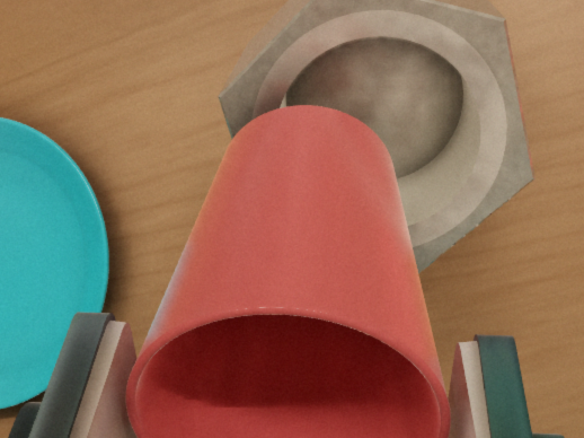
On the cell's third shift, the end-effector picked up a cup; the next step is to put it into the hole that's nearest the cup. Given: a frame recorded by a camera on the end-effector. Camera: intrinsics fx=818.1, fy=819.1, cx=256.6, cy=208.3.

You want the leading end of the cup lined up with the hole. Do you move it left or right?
Right
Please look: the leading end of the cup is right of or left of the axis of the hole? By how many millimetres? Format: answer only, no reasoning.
Left, 12 mm
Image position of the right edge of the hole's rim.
[480, 141]
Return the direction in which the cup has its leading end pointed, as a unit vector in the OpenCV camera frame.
[0.10, -0.62, 0.78]
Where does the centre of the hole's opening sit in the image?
[376, 138]
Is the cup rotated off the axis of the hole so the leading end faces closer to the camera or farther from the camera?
Closer
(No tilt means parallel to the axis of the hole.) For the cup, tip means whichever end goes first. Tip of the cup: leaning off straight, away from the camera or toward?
Toward
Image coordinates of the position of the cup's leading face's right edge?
[395, 182]
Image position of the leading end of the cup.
[307, 179]
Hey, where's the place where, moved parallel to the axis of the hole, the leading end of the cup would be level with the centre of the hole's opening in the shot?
[309, 161]
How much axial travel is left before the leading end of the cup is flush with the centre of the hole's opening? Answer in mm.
10 mm
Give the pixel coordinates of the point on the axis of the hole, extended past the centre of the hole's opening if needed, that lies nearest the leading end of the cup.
[377, 155]
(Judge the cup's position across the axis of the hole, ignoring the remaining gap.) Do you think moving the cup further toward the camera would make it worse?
No
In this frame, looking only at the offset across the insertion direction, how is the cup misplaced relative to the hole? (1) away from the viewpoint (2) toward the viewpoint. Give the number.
1
